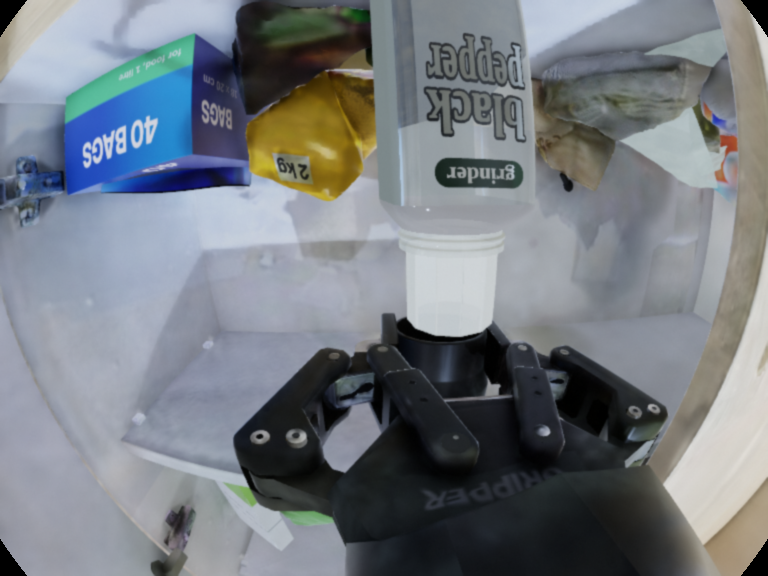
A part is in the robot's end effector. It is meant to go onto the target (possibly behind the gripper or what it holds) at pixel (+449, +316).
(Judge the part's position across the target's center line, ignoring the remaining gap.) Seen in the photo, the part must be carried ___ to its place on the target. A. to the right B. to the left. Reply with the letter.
A
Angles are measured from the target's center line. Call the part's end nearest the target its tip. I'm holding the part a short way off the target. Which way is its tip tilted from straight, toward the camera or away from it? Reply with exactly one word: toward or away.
away
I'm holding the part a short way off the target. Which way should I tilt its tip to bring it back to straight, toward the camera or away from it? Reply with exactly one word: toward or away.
toward
